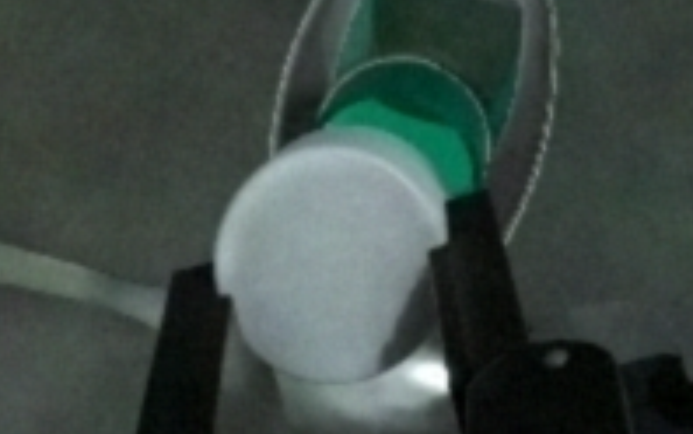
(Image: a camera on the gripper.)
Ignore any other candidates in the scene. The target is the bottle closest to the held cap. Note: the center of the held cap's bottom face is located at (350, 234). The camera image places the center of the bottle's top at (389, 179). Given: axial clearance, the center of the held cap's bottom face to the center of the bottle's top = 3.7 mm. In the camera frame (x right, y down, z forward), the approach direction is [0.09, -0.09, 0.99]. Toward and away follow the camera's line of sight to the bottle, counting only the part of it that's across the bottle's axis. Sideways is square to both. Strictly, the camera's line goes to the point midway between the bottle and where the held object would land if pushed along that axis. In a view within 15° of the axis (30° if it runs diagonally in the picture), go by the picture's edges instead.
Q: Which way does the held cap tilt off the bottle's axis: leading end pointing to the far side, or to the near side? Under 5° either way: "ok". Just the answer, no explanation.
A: far side
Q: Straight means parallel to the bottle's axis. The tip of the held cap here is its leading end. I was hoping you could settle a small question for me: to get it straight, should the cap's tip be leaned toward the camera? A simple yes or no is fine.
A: Yes
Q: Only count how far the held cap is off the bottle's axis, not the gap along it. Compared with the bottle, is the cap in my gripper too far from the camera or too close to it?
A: It's too far from the camera.
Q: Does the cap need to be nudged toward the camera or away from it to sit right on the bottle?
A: Toward it
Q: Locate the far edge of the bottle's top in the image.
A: (356, 264)
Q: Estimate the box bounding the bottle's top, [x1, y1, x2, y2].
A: [297, 88, 481, 270]
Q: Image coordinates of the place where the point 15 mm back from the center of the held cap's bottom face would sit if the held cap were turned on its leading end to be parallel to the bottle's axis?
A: (331, 280)
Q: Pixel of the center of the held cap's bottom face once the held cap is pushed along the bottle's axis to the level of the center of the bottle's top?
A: (354, 224)
